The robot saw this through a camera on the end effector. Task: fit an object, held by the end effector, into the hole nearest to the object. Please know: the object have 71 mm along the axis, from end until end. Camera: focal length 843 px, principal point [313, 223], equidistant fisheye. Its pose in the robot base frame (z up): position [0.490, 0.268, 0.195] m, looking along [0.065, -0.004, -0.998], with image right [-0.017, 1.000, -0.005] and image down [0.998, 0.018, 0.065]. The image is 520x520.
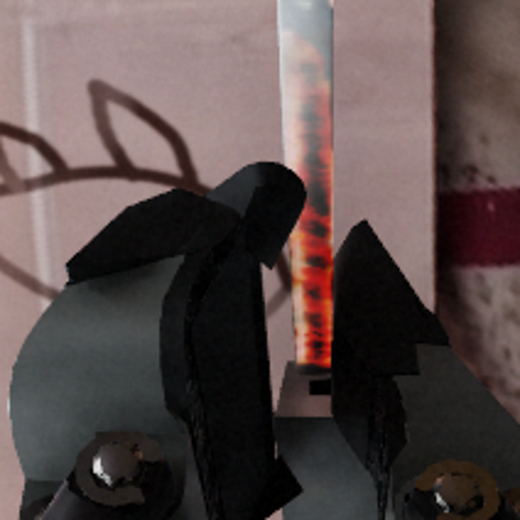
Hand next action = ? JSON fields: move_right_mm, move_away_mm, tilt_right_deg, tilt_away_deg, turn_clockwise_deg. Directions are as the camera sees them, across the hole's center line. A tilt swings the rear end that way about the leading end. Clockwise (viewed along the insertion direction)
{"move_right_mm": 3.5, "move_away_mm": -2.4, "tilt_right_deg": -1, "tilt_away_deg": 20, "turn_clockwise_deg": 0}
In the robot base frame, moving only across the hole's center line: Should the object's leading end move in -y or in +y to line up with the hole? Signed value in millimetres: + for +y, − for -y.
+3.5
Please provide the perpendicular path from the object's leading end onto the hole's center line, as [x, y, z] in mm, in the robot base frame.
[0.5, 3.5, 2.2]
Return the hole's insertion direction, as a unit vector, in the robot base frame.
[0.95, 0.06, -0.32]
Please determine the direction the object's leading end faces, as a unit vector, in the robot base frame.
[0.78, 0.03, -0.63]
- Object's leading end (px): [314, 372]
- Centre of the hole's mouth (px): [335, 386]
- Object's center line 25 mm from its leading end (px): [311, 273]
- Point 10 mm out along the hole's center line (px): [333, 336]
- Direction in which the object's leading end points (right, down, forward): [0.02, 0.74, 0.68]
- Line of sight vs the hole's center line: 56°
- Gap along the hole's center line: 1.5 mm
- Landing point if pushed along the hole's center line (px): [314, 380]
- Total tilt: 20°
